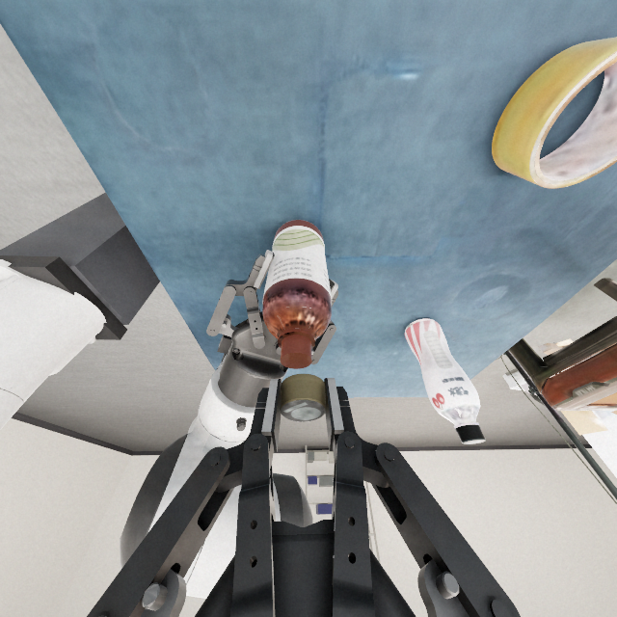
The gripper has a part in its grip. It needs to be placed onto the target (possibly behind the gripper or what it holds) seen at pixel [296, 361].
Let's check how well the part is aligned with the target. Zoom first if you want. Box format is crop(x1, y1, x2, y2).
crop(250, 300, 380, 430)
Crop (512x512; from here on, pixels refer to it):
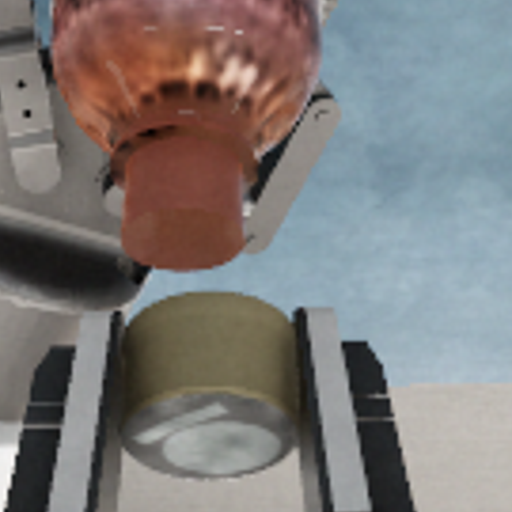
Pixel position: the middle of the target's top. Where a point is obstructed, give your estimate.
(183, 241)
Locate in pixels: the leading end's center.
(210, 341)
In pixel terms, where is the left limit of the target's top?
(119, 241)
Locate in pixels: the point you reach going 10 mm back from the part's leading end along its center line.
(210, 395)
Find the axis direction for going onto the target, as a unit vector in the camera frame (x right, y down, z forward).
[-0.01, -0.73, 0.69]
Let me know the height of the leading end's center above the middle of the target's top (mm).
22.7
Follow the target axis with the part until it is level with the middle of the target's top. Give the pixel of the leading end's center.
(210, 227)
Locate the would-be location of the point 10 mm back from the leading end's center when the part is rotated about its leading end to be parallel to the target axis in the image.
(210, 399)
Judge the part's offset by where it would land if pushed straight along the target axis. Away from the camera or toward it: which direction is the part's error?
Toward the camera.
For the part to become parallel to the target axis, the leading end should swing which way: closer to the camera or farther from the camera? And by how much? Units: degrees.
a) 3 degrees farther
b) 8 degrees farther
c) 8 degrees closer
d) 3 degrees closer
c
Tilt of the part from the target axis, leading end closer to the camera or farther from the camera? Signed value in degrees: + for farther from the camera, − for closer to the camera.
8
